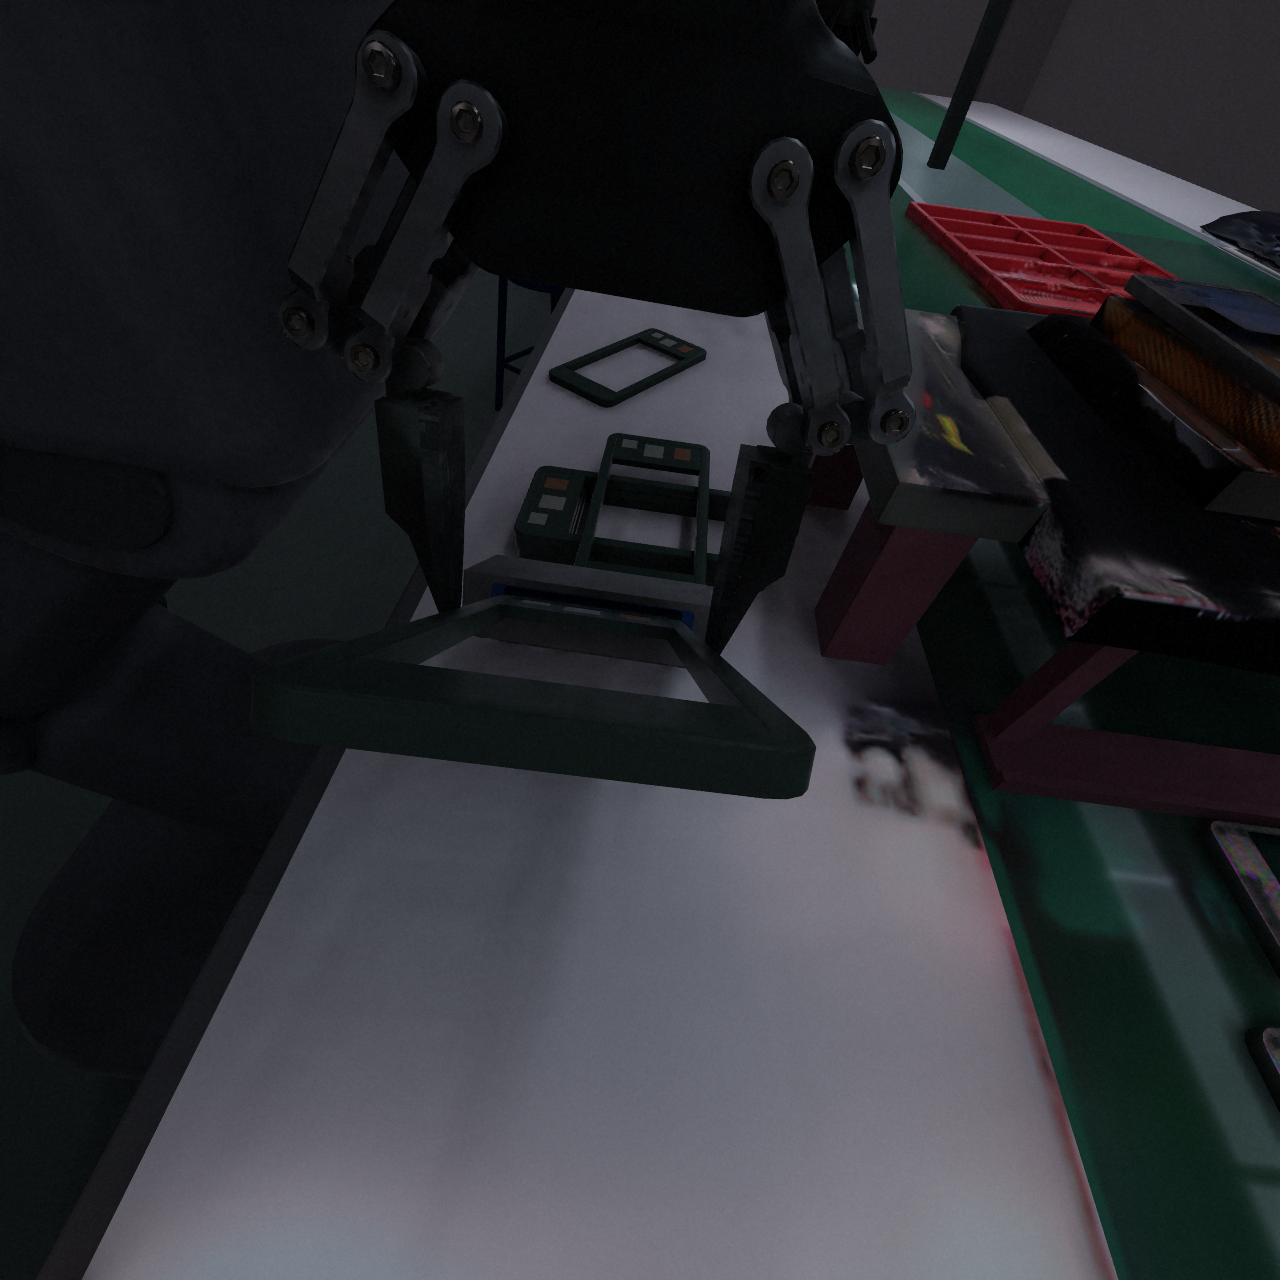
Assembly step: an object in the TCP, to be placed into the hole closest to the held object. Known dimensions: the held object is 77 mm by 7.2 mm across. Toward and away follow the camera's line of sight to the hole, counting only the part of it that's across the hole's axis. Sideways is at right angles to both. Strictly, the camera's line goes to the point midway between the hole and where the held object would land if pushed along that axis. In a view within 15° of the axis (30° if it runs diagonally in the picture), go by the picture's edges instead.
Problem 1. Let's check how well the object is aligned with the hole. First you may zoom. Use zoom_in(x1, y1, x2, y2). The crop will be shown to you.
zoom_in(260, 480, 900, 1120)
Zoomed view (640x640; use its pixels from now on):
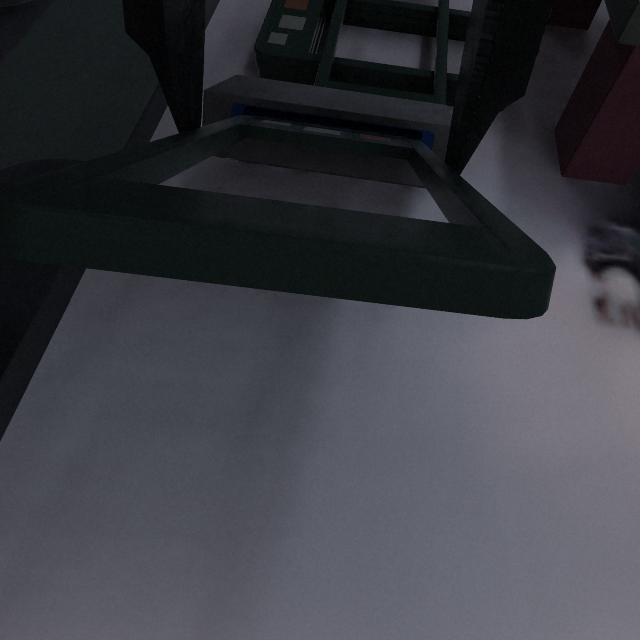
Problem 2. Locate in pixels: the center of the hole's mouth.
[332, 127]
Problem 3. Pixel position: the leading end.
[330, 135]
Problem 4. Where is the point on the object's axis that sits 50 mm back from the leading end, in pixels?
[324, 149]
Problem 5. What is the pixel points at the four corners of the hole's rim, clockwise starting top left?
[244, 105], [422, 131], [419, 149], [242, 123]
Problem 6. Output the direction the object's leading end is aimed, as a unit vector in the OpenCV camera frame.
[-0.05, -0.14, 0.99]
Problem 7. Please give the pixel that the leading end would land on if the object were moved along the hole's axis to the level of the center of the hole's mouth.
[332, 132]
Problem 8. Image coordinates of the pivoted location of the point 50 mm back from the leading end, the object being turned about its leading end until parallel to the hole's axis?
[312, 171]
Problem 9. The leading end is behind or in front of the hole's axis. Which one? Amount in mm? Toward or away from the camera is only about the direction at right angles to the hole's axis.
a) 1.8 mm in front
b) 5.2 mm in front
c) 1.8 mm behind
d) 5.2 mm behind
c
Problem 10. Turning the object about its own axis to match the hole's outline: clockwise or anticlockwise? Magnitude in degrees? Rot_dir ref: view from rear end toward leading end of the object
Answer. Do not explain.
0 degrees
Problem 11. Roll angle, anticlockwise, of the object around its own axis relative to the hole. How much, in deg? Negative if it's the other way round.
0
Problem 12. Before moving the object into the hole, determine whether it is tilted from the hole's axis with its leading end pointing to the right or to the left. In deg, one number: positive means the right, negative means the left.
0
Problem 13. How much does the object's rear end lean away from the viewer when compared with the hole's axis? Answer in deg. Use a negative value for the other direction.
-10
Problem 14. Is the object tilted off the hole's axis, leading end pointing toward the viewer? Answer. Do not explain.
no
